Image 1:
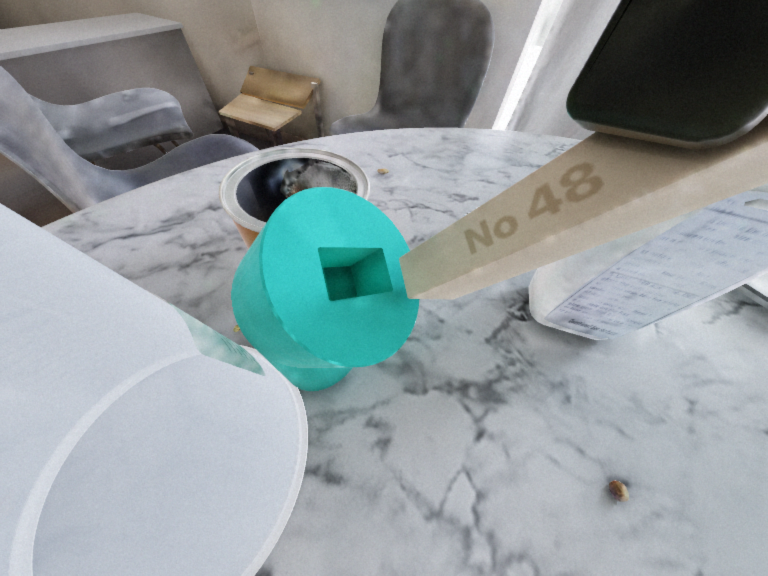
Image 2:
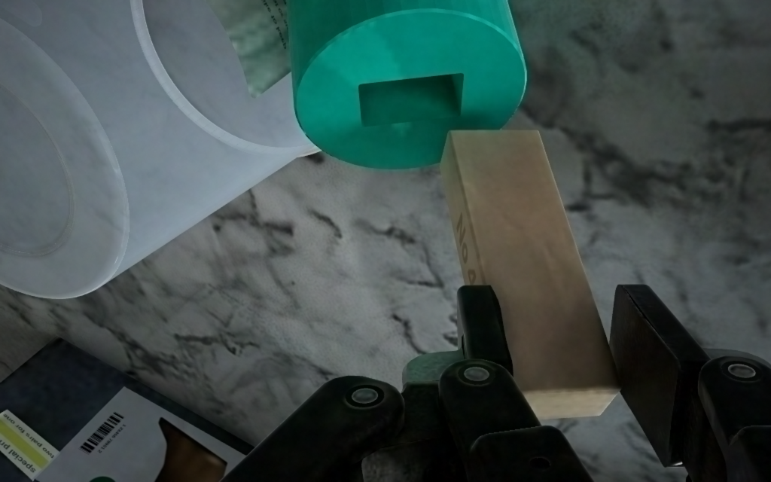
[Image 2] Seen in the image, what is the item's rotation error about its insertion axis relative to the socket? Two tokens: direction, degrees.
clockwise 9
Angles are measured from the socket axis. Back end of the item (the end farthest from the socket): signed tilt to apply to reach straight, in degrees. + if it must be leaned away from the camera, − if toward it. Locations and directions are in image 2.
5°
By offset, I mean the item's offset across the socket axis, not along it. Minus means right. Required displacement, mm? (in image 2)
17.6 mm
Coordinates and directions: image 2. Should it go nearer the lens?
Yes
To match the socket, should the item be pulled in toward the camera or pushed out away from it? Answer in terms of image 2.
Pulled in
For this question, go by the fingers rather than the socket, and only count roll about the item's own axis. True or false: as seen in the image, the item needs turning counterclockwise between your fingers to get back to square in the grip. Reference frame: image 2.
True
